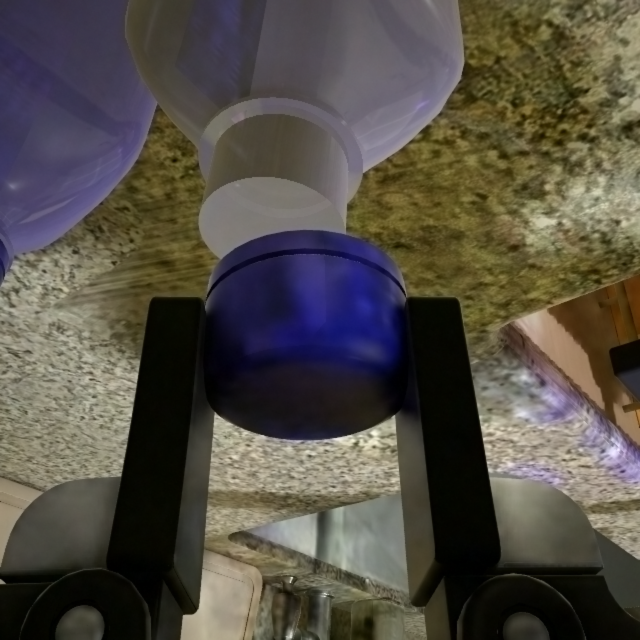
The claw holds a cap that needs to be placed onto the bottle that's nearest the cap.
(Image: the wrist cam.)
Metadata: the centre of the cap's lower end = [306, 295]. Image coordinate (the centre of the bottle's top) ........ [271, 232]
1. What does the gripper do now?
Tilt the cap's tail end 5° left, pivoting on its leading end. Move the cap 6.9 mm left and 4.9 mm farther from the camera. Then guide it straight on.
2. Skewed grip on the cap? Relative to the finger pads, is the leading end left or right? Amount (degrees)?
left, 1°
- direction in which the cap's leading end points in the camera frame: [-0.02, -0.83, 0.56]
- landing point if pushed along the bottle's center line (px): [313, 218]
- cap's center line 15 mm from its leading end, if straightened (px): [298, 377]
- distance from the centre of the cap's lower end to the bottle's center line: 8.5 mm
